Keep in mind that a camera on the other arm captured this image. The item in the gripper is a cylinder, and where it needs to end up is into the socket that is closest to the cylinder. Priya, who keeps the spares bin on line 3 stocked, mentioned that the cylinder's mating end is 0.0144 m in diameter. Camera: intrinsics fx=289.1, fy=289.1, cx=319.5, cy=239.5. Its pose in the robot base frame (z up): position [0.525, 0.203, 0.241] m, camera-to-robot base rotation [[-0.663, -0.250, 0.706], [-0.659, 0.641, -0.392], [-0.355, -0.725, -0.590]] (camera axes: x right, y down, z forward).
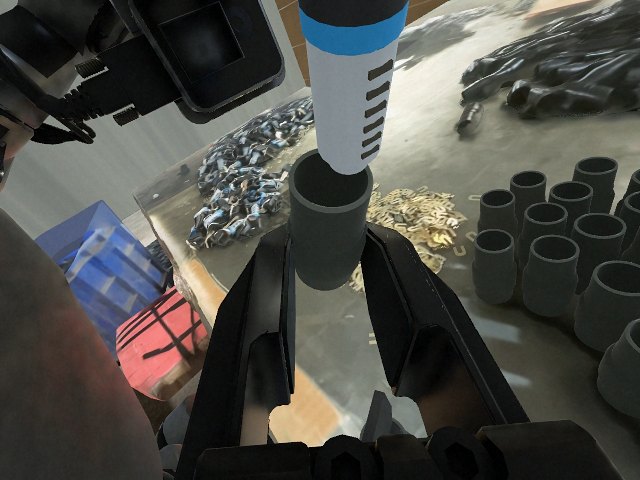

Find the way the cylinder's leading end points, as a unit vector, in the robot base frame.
[0.49, -0.13, -0.86]
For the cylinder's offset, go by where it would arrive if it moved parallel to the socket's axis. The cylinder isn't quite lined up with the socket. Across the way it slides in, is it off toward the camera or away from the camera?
away
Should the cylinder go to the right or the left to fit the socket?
It should go to the left.
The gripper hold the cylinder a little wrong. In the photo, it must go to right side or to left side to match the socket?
Left side
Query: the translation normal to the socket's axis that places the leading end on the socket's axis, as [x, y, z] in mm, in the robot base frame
[0.4, 5.9, 0.2]
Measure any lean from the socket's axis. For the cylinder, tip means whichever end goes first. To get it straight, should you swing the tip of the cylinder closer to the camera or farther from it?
closer
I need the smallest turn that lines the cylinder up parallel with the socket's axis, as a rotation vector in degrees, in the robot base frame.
[7, -1, 4]
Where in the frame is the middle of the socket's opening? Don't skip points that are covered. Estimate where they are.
(331, 175)
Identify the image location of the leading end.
(348, 158)
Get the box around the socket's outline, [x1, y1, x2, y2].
[293, 148, 368, 206]
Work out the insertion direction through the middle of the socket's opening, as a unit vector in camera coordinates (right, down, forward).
[-0.03, 0.50, 0.86]
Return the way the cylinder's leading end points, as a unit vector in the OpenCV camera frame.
[0.07, 0.42, 0.91]
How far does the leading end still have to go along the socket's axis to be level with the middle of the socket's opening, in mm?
1.8 mm
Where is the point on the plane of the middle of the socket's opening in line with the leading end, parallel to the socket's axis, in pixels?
(347, 163)
